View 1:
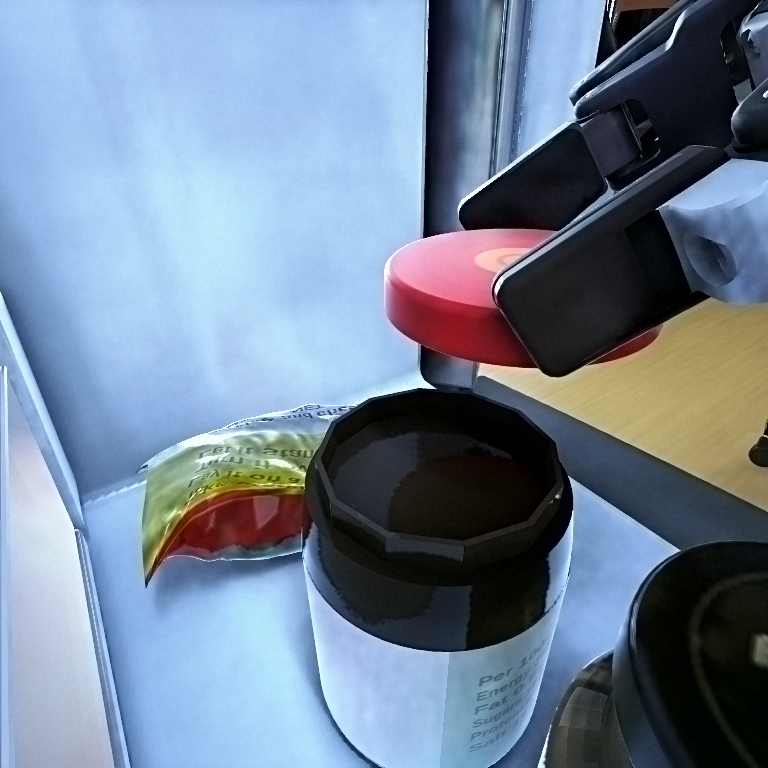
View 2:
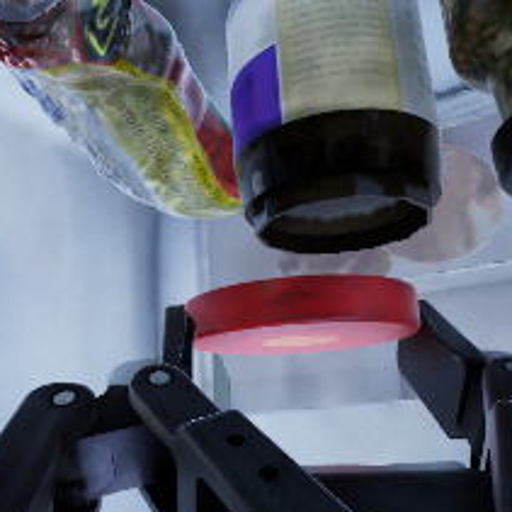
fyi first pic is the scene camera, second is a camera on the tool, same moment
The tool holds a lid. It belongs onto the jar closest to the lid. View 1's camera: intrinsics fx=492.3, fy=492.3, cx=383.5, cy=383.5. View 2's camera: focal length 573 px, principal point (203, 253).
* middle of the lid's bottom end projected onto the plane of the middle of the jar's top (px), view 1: (503, 401)
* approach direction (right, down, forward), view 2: [-0.04, -0.95, 0.30]
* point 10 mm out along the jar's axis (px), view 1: (438, 415)
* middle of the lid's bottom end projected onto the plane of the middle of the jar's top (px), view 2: (288, 208)
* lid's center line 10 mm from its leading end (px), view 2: (299, 337)

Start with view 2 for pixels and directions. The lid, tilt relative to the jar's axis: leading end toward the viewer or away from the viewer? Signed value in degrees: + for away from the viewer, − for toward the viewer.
-0.9
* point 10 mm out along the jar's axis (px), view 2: (345, 258)
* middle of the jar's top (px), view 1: (436, 450)
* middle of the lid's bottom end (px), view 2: (296, 302)
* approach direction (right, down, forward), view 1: [0.02, 0.86, 0.51]

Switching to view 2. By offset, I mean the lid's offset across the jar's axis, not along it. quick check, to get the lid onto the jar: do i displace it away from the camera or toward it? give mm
away from the camera, 24.1 mm

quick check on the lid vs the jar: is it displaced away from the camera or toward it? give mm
toward the camera, 24.1 mm
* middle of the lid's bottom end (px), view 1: (515, 305)
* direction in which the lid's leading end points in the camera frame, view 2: [-0.04, -0.96, 0.28]
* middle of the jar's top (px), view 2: (342, 229)
